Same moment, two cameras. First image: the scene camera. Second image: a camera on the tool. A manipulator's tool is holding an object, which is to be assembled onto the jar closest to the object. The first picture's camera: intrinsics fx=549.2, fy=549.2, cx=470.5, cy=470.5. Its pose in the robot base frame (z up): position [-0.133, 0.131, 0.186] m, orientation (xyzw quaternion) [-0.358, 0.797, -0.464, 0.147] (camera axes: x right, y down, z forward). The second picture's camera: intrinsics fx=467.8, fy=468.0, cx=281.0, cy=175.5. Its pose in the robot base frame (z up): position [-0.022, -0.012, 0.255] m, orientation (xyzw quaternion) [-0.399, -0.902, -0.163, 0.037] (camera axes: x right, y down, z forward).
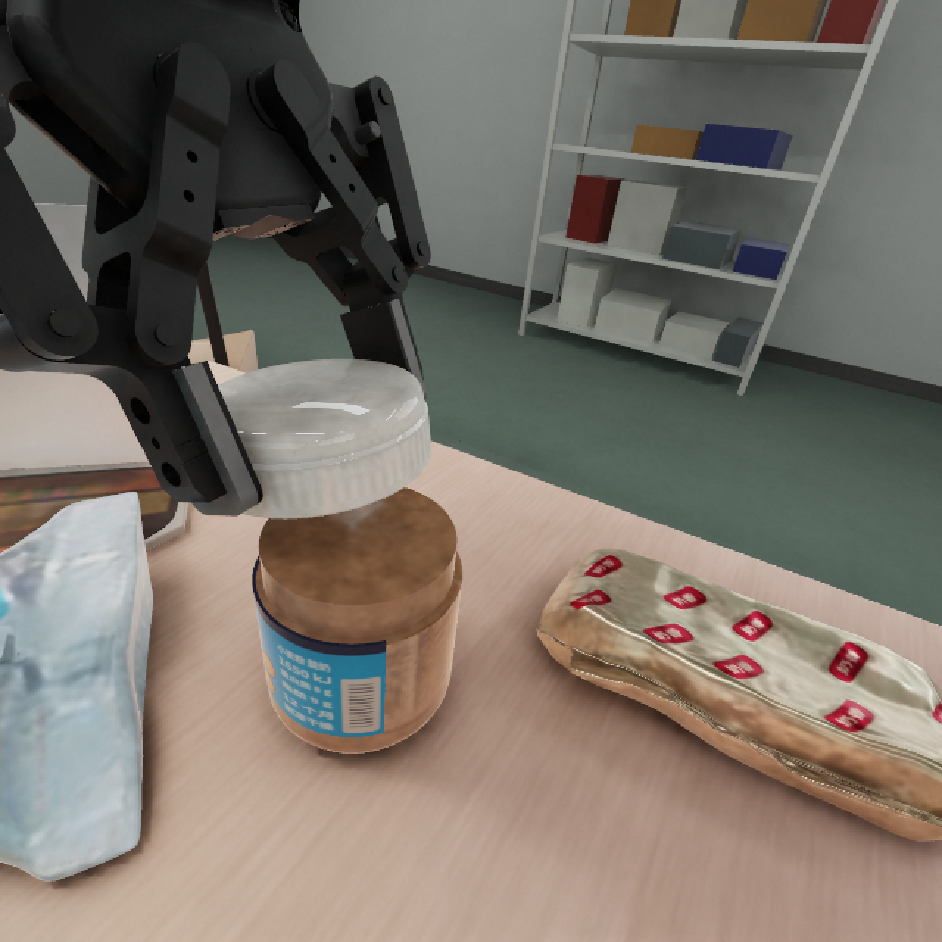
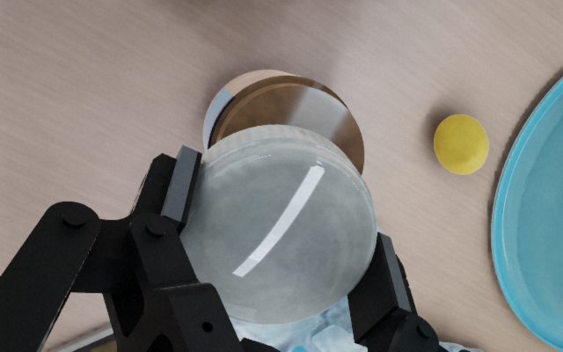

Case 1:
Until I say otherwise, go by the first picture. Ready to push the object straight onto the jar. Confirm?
Not yet. Swing the object's back end 7° right and 5° to the near side, pivoting on its leading end. Shift the object 11.4 mm right and 15.3 mm to the near side. Then guide it straight on.
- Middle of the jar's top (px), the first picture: (361, 534)
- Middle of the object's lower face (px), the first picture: (322, 460)
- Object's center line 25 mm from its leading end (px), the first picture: (308, 385)
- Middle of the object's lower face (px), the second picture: (272, 213)
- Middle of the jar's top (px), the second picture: (293, 162)
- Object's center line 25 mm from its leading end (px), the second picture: (281, 249)
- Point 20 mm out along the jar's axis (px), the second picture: (305, 175)
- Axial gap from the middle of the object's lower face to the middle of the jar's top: 18.9 mm
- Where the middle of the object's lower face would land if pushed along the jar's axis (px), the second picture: (264, 198)
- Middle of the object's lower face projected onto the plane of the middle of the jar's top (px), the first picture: (324, 507)
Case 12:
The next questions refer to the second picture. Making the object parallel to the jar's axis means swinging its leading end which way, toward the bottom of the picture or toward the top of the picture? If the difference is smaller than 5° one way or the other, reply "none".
Down
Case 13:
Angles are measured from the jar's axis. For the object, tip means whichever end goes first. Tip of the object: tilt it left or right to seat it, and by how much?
Left by 4°
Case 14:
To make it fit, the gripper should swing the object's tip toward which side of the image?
Left
